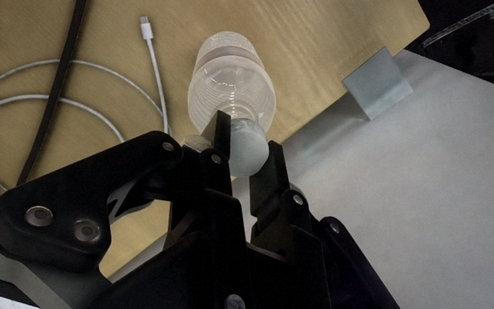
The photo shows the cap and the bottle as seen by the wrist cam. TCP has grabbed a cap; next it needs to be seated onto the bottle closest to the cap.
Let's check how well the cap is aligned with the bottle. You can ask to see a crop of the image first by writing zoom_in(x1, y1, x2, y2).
zoom_in(160, 70, 300, 210)
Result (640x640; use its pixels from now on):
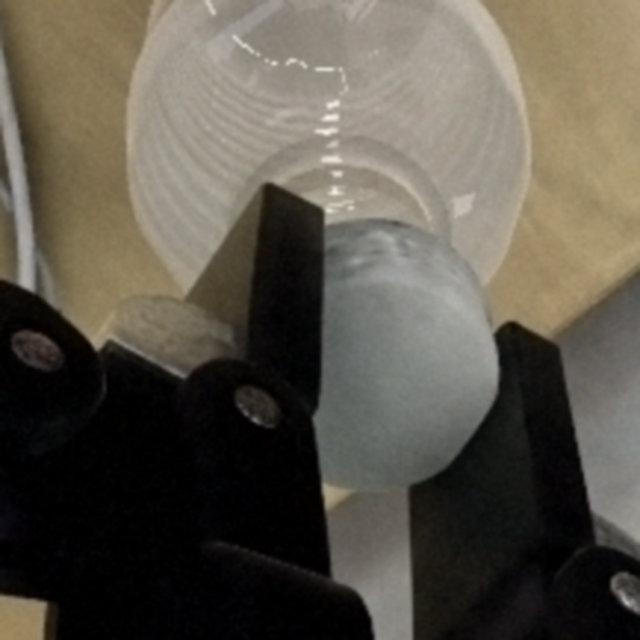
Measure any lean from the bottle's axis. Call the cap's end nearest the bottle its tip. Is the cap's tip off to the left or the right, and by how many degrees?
The left, 3°
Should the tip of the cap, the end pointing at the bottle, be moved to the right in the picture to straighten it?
Yes
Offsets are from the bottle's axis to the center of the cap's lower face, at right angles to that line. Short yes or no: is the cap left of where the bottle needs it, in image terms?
No
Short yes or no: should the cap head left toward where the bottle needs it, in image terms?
Yes
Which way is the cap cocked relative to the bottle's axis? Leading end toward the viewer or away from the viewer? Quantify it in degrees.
Away, 1 deg
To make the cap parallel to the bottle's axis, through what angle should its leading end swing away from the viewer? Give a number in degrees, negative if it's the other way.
-1
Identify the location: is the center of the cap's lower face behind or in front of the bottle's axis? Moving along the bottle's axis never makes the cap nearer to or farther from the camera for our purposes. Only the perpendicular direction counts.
In front
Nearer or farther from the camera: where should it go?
farther
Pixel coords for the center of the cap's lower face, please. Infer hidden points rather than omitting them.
(364, 339)
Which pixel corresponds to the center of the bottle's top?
(340, 255)
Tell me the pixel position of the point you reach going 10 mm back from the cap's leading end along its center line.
(374, 378)
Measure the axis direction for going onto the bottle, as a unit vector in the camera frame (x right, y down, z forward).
[-0.08, -0.47, 0.88]
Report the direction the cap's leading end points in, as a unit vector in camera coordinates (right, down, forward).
[-0.13, -0.45, 0.89]
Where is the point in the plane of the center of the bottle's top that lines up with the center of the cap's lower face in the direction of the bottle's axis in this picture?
(349, 222)
